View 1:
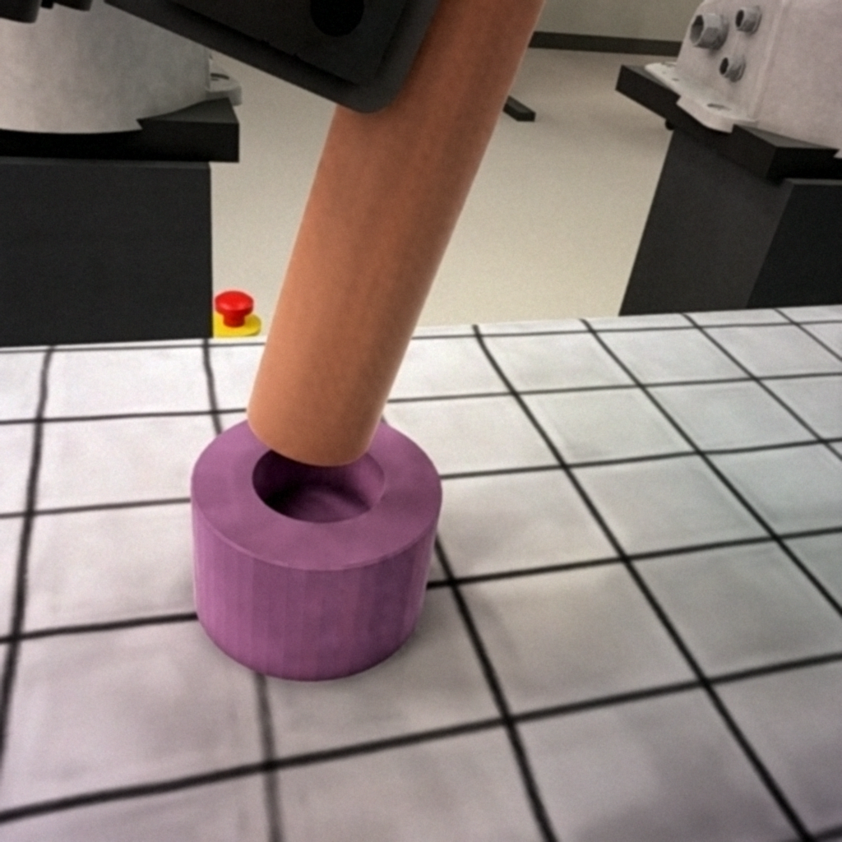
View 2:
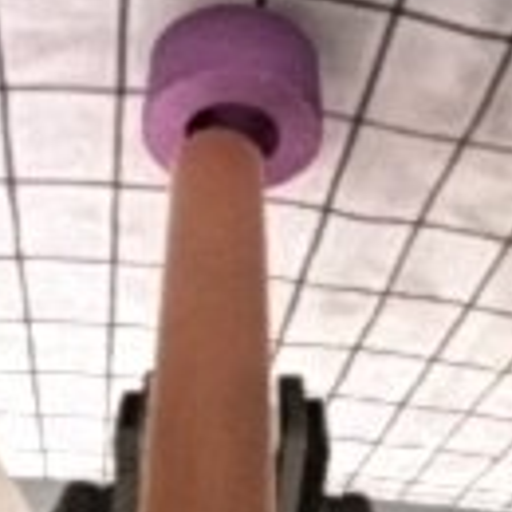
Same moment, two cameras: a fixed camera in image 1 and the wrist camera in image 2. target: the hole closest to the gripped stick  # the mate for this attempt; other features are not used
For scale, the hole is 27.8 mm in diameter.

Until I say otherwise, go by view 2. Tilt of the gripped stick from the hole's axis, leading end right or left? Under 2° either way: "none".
none

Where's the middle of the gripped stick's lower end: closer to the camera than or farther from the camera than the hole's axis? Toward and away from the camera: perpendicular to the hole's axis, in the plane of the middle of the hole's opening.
Farther

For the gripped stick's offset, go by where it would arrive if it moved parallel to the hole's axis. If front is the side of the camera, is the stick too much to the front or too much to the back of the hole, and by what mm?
Too much to the back, 2.1 mm.

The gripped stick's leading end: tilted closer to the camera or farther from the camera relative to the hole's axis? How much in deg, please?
Farther, 13°

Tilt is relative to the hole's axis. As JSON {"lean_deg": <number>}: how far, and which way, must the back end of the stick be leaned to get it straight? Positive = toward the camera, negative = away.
{"lean_deg": -13}
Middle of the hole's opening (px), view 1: [319, 477]
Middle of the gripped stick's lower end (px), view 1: [307, 431]
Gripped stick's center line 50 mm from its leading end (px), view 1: [384, 202]
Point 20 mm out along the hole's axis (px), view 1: [325, 398]
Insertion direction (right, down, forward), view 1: [-0.13, 0.81, 0.57]
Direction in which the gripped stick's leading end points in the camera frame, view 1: [-0.34, 0.81, 0.47]
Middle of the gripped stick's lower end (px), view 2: [217, 163]
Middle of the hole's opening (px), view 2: [232, 136]
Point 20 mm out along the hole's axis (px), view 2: [230, 184]
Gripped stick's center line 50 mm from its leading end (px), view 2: [213, 270]
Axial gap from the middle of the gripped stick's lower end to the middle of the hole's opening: 9.6 mm
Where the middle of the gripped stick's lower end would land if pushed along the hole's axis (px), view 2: [218, 141]
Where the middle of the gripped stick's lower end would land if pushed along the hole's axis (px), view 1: [304, 467]

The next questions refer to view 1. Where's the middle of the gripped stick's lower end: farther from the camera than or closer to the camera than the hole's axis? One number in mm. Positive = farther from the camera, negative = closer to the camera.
3.0

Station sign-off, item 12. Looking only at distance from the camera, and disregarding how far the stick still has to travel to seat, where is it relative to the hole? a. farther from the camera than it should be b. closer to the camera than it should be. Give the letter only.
a
